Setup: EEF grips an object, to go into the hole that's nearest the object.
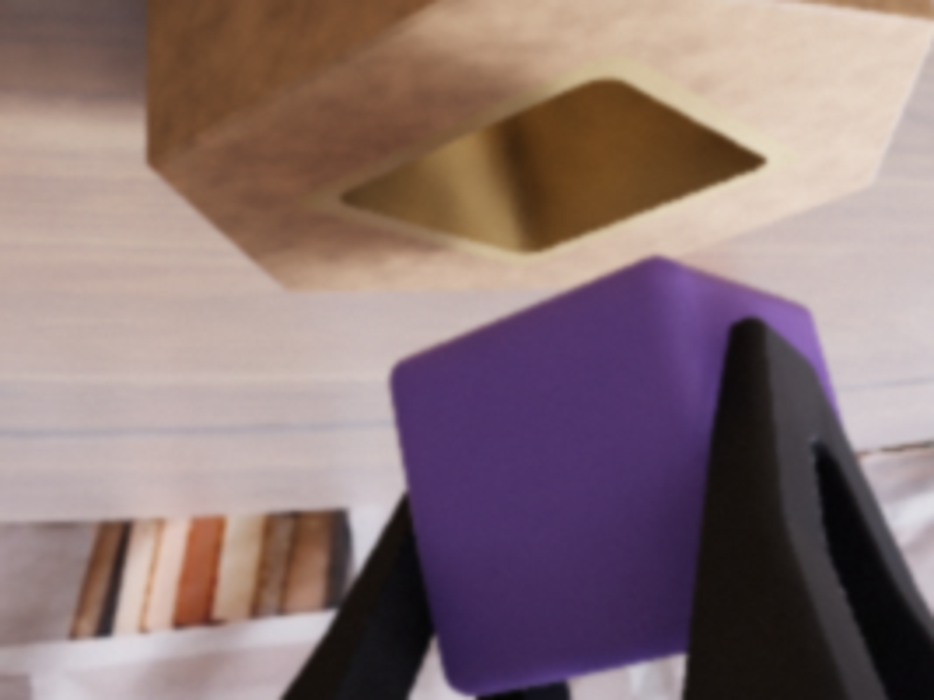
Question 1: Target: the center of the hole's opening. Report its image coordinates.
(560, 180)
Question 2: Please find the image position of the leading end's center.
(605, 330)
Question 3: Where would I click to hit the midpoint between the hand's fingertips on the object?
(614, 397)
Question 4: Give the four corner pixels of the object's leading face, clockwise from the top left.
(379, 360), (658, 244), (810, 298), (567, 390)
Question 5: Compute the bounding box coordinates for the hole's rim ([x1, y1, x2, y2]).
[328, 72, 775, 256]
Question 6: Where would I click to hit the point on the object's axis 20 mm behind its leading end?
(640, 482)
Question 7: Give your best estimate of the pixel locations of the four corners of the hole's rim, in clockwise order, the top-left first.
(328, 199), (607, 72), (775, 162), (528, 256)
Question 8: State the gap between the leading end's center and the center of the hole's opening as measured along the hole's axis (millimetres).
21.1
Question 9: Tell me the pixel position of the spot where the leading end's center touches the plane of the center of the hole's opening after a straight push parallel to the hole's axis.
(577, 177)
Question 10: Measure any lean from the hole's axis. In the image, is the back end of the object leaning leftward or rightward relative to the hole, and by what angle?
Rightward, 2.2°
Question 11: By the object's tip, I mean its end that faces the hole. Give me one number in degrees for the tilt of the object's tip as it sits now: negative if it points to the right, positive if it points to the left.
+2.2°
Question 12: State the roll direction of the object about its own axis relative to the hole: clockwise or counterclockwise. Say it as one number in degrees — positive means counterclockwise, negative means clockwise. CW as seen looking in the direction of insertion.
-0.4
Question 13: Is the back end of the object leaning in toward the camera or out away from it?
toward
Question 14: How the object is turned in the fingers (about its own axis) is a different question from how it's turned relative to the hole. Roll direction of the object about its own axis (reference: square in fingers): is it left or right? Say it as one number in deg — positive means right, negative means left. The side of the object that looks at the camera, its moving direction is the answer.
0.0
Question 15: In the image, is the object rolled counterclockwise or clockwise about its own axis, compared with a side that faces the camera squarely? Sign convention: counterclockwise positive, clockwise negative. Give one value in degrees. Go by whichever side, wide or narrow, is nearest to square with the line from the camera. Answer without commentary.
30.0
